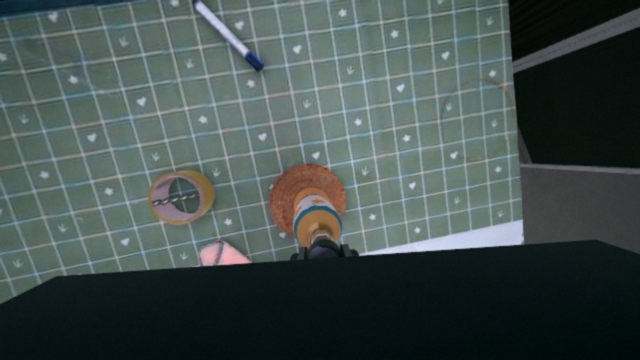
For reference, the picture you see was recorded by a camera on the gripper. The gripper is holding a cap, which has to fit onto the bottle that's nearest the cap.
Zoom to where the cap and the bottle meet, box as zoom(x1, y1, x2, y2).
zoom(270, 180, 370, 280)
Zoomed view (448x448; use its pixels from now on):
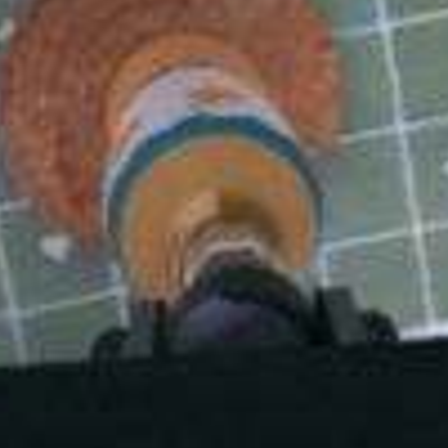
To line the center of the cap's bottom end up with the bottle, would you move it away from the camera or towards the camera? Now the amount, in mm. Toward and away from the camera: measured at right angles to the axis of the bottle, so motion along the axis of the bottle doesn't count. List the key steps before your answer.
Leading end at (241, 329), bottle at (234, 289)
Gap along the axis ≈ 33.9 mm
Pushed straight on, it lands at (225, 264)
Its miss has a component of 26.4 px towards the camera
Scale that way ≈ 4.02 px/mm
Offset = 26.4 / 4.02 = 6.6 mm
So: Away, 6.6 mm
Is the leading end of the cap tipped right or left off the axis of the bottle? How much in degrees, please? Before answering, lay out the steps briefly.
Leading end at (241, 329)
10 mm back along its center line: (244, 354)
If it were straight, that would be at (248, 353)
The difference has a component of 3.9 px left
At about 5.22 px/mm, that's 3.9 / 5.22 = 0.7 mm
Its tail end leans asin(0.7 / 10) = 4° that way, so its leading end points right
So: Right, 4 degrees
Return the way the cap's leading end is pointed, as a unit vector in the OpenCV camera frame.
[-0.03, -0.14, 0.99]
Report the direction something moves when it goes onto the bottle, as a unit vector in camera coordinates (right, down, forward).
[-0.10, -0.12, 0.99]
